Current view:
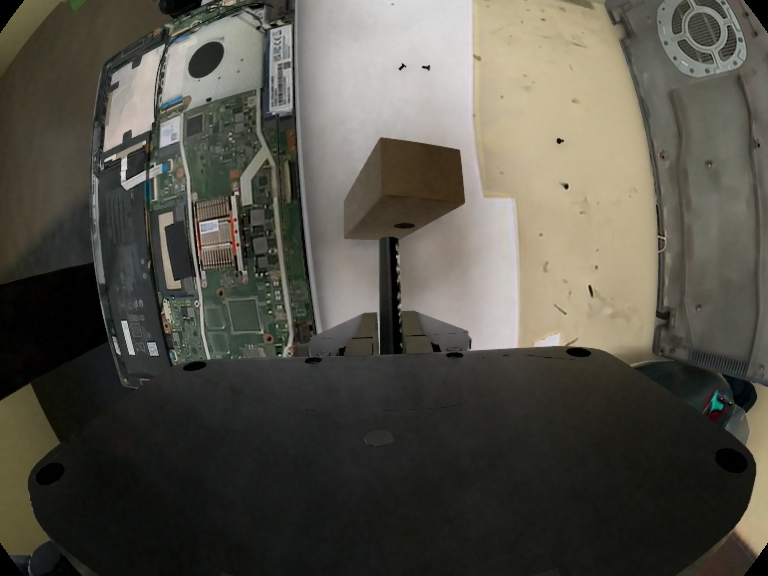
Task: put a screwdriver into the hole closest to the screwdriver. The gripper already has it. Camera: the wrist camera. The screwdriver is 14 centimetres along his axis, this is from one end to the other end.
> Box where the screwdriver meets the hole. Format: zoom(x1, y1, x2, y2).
zoom(320, 200, 460, 340)
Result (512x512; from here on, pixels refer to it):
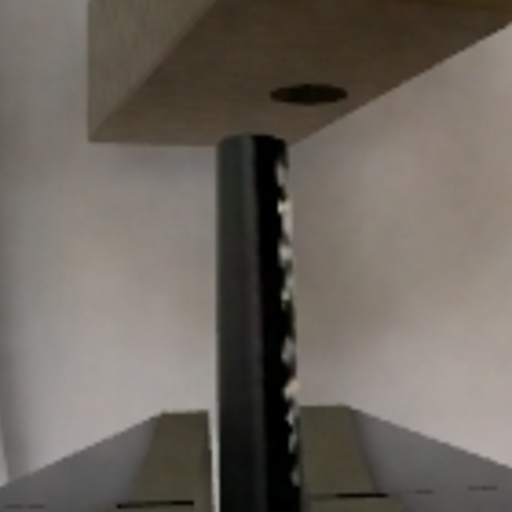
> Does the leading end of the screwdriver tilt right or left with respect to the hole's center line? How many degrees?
Left, 0.5°
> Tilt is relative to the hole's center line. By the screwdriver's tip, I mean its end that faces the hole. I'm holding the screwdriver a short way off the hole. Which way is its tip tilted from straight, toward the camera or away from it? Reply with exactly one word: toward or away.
away
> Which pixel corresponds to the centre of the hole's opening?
[309, 95]
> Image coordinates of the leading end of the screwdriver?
[252, 145]
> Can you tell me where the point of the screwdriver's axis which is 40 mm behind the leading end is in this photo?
[261, 462]
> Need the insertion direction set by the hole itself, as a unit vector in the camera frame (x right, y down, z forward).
[-0.02, -1.00, 0.04]
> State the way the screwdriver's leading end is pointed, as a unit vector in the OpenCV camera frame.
[-0.03, -0.99, 0.13]
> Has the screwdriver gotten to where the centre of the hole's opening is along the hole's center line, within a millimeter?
No
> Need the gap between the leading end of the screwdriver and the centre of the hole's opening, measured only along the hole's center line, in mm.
7 mm
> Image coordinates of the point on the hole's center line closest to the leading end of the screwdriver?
[311, 146]
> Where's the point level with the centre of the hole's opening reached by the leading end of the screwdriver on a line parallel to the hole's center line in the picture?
[250, 93]
